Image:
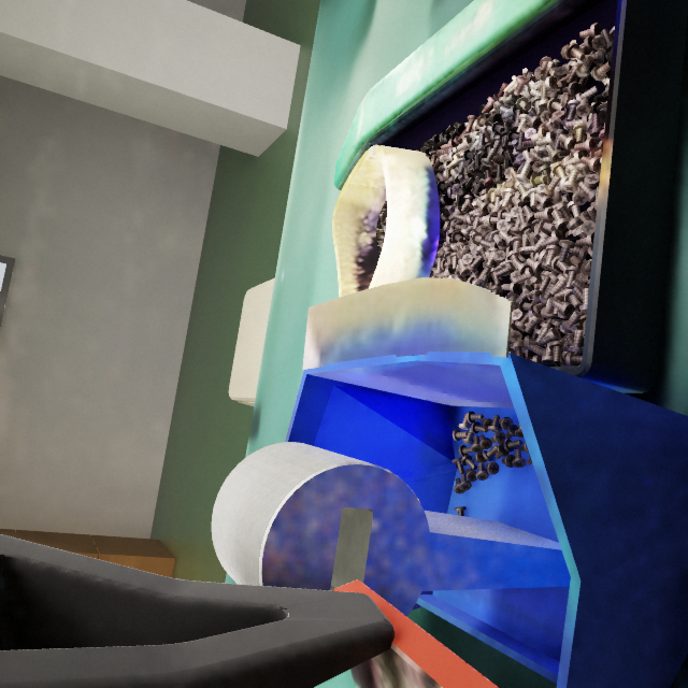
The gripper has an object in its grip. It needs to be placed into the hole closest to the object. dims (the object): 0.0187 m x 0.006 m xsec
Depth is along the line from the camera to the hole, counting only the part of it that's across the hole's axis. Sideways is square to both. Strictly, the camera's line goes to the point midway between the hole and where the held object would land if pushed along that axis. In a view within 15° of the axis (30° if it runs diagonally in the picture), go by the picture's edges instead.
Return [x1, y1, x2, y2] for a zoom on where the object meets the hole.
[240, 408, 520, 688]
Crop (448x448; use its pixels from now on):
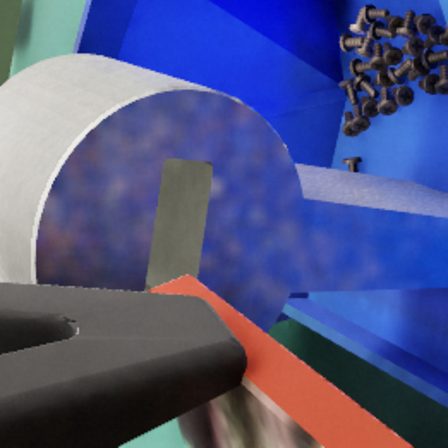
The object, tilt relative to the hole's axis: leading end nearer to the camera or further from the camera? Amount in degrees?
3.7° further
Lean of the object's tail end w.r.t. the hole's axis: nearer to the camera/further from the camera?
Nearer
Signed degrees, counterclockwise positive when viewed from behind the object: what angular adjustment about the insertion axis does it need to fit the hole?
-24.1
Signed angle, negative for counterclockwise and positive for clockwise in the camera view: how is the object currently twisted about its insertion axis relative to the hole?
-24.1°
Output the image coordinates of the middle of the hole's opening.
(177, 240)
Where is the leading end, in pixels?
(185, 356)
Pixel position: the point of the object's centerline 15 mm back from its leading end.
(238, 408)
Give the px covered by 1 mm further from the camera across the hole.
7.1
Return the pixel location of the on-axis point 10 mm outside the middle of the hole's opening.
(214, 262)
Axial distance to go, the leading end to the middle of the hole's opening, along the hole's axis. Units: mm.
8.3 mm
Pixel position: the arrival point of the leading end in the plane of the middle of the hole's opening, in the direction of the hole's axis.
(155, 332)
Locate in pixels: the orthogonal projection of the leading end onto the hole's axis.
(208, 258)
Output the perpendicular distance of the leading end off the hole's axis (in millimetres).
11.2
